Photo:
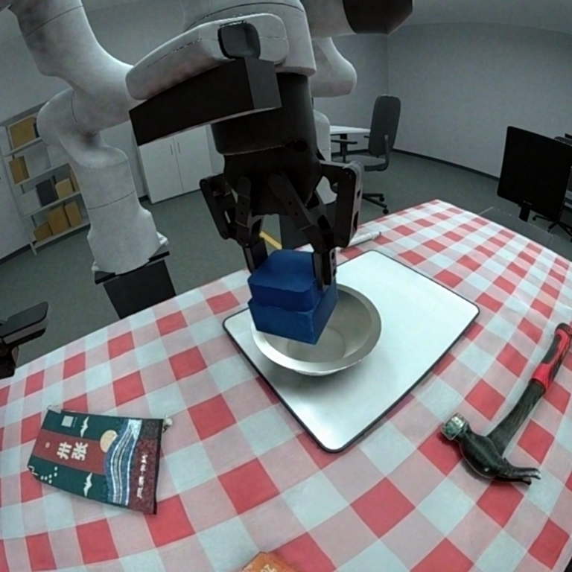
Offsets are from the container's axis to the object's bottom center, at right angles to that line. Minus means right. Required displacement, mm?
-19 mm

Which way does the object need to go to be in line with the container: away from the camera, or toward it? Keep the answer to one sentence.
It needs to go away from the camera.

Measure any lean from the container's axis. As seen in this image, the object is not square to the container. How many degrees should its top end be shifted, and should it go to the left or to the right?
6 degrees, to the right

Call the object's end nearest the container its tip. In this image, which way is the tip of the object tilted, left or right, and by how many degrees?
Right, 6 degrees
